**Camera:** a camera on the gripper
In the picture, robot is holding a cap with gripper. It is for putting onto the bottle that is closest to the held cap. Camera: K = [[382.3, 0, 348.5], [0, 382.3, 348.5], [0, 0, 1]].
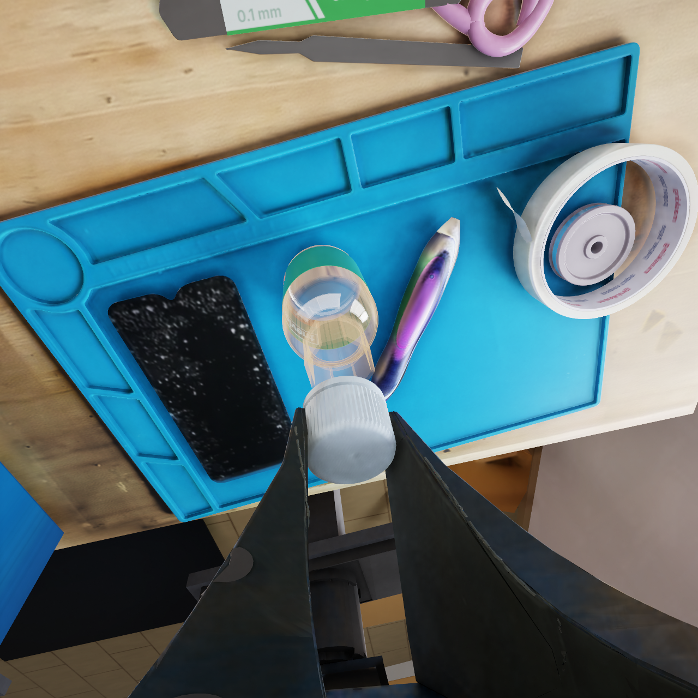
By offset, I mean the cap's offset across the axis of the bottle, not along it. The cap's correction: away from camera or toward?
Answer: Toward the camera.
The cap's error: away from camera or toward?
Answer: Away from the camera.
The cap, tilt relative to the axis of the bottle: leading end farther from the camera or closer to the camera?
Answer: Closer
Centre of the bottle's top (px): [340, 368]
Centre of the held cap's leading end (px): [344, 408]
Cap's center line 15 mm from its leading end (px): [348, 437]
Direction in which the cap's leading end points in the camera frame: [-0.11, -0.56, 0.82]
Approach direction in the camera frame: [-0.13, -0.49, 0.86]
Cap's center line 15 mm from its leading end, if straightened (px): [349, 435]
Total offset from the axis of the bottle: 15.6 mm
